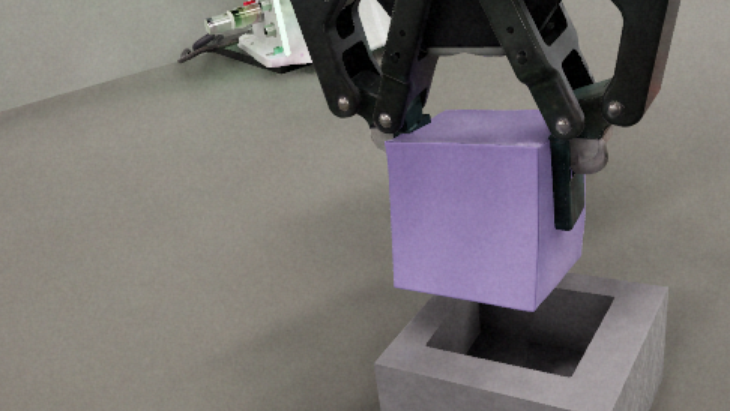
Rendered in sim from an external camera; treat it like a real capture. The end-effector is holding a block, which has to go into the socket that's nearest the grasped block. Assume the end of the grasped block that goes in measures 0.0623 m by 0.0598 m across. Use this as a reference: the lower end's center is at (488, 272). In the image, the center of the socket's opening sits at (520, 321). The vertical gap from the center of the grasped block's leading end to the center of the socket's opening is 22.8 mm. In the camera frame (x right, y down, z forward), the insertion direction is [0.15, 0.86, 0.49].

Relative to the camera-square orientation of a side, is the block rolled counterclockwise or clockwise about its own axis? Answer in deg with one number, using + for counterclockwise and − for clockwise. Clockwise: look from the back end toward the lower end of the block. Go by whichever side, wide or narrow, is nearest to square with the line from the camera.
-22

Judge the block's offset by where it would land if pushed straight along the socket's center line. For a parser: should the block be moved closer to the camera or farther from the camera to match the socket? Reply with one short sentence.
It should be moved closer to the camera.

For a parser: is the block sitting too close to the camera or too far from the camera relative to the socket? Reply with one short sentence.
It is too far from the camera.

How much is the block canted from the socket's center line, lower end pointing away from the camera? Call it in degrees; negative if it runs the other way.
-7

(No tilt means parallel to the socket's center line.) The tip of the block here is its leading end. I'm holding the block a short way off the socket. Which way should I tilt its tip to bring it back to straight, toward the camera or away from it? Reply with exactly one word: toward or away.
away

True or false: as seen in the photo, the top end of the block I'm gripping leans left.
False
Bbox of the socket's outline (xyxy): [420, 275, 615, 378]
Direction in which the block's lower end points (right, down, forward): [0.08, 0.92, 0.40]
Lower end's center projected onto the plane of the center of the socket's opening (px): (490, 317)
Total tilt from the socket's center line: 7°
